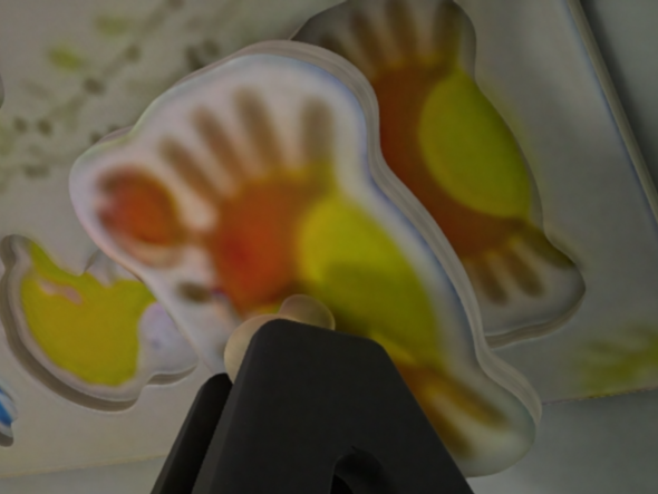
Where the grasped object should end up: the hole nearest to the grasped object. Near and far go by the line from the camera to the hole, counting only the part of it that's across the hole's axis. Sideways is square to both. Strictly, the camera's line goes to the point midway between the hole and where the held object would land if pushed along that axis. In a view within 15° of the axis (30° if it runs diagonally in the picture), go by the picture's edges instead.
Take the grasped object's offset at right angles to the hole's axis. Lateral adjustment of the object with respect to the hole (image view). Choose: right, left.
Right
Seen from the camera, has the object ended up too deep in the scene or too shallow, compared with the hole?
Too shallow
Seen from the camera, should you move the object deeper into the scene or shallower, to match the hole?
Deeper
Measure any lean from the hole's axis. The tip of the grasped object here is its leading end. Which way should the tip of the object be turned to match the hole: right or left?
Right
